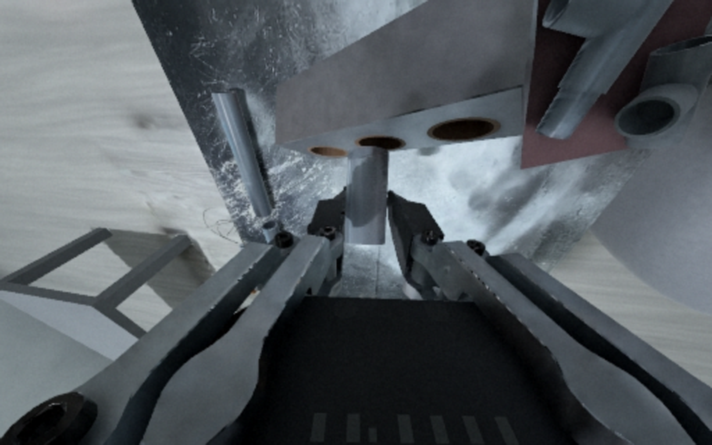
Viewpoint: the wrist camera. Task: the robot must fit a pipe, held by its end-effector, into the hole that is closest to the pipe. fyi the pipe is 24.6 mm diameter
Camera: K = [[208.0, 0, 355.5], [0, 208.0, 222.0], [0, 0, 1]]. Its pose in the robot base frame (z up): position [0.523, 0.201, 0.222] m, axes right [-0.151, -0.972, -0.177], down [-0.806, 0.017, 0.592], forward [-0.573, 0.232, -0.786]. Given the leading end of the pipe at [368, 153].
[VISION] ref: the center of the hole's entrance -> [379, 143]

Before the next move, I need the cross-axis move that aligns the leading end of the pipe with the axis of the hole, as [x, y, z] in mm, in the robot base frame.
[-6.3, -5.0, -9.0]
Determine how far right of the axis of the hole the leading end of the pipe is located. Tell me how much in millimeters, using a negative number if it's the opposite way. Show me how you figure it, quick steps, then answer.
Leading end at [368, 153], hole at [379, 143]
Gap along the axis ≈ 8.9 mm
Pushed straight in, it lands at [369, 138]
Its miss has a component of 10.9 px left
Scale that way ≈ 1.62 px/mm
Offset = 10.9 / 1.62 = 6.7 mm
So: -6.7
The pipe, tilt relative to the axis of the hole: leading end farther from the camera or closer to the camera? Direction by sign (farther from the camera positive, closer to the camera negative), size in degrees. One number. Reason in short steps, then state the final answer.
If it were straight, the pipe would be seen about 76° from end-on
It's seen about 71° from end-on
Its tail end leans 76 - 71 = 5° closer to the camera, so its leading end points farther from the camera
So: +5
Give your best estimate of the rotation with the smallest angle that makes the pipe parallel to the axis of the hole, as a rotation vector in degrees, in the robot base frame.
[-2, -5, -2]
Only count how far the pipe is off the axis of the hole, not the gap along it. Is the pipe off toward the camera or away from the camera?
toward the camera
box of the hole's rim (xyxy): [358, 136, 401, 149]
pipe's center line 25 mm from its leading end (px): [366, 195]
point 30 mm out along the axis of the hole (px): [376, 191]
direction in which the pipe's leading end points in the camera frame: [0.04, -1.00, 0.00]
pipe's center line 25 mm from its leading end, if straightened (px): [365, 195]
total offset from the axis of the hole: 12.0 mm
